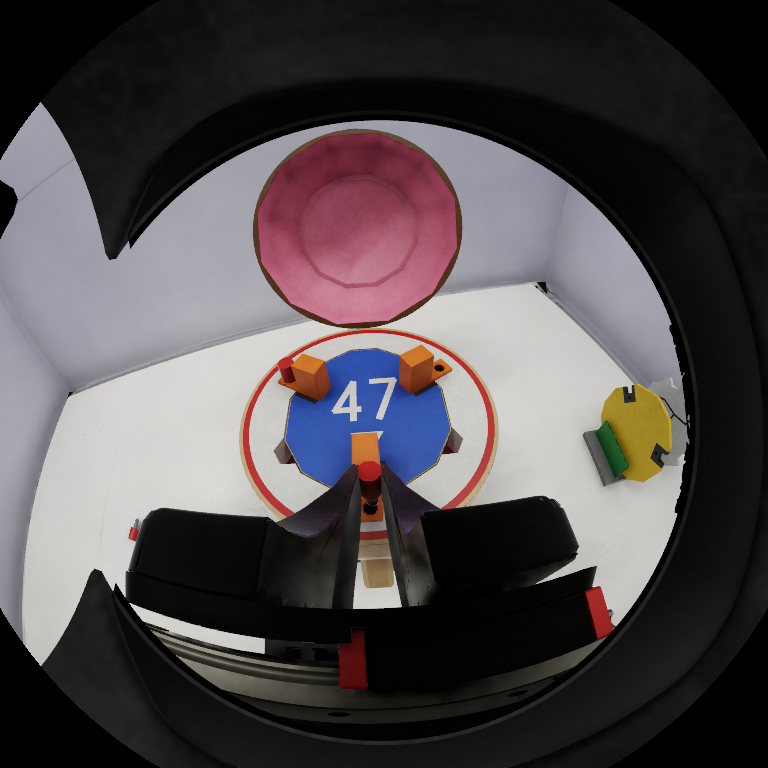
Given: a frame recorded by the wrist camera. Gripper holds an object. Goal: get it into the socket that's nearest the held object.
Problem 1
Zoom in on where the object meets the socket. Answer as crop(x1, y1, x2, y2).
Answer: crop(320, 440, 420, 540)
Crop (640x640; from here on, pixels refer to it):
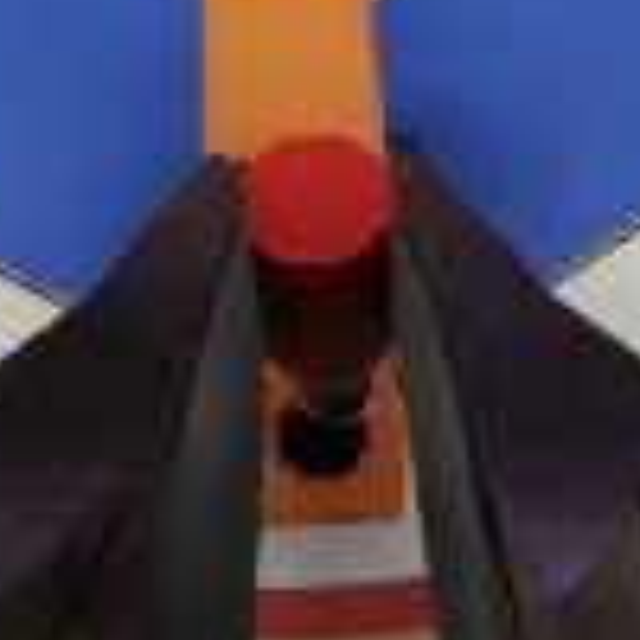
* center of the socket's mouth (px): [320, 431]
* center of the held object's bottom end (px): [341, 416]
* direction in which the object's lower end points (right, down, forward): [0.04, 0.81, 0.59]
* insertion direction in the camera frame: [0.03, 0.67, 0.74]
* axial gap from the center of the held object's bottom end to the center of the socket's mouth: 4.8 mm
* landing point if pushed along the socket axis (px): [344, 434]
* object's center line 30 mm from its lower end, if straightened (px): [317, 280]

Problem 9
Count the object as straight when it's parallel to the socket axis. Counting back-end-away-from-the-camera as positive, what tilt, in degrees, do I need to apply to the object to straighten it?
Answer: -11.8 degrees
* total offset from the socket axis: 2.2 mm
